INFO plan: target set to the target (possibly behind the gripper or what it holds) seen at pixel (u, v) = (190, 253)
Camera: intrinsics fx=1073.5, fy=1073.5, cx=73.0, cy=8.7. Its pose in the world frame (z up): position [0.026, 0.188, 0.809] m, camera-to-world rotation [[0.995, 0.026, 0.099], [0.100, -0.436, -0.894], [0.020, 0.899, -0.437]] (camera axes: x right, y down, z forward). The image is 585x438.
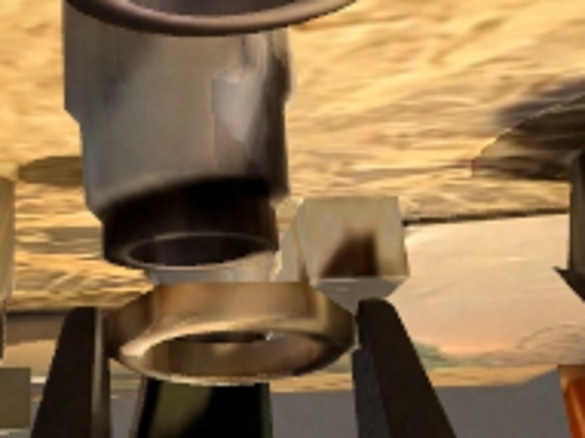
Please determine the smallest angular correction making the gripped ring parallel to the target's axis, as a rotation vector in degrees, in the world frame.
[7, 2, 0]

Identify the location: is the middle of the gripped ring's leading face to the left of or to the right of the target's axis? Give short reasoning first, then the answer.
Leading end at (226, 319), target at (190, 253)
Gap along the axis ≈ 8.8 mm
Pushed straight on, it lands at (220, 242)
Its miss has a component of 30.8 px to the right
Scale that way ≈ 8.52 px/mm
Offset = 30.8 / 8.52 = 3.6 mm
Answer: right

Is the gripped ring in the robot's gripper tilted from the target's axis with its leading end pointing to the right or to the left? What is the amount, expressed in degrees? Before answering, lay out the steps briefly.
Leading end at (226, 319)
10 mm back along its center line: (233, 412)
If it were straight, that would be at (234, 414)
The difference has a component of 1.3 px to the left
At about 9.35 px/mm, that's 1.3 / 9.35 = 0.1 mm
Its back end leans asin(0.1 / 10) = 1° that way, so its leading end points to the right
Answer: 1° right

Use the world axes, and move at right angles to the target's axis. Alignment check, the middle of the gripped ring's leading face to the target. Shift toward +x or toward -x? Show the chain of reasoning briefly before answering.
Move to the right ≈ -3.6 mm, along [0.97, 0.23, 0.00]
Move further from the camera ≈ 4.7 mm, along [0.23, -0.97, 0.00]
x: -3.6 × 0.97 + 4.7 × 0.23 = -2.4 mm
Answer: -x

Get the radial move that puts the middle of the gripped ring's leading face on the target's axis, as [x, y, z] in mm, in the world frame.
[-2.5, -5.4, 0.0]

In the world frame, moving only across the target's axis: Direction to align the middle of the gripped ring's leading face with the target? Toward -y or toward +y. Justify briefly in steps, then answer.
Move to the right ≈ -3.6 mm, along [0.97, 0.23, 0.00]
Move further from the camera ≈ 4.7 mm, along [0.23, -0.97, 0.00]
y: -3.6 × 0.23 + 4.7 × -0.97 = -5.4 mm
Answer: -y

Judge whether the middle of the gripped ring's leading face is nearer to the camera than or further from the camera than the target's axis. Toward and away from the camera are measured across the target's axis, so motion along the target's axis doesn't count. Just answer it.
nearer

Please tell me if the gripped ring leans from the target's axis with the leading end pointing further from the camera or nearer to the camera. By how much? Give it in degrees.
7° further

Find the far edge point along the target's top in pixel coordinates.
(192, 271)

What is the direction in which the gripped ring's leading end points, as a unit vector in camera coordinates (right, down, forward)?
[0.01, -0.84, 0.55]

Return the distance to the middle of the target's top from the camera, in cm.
13.3 cm
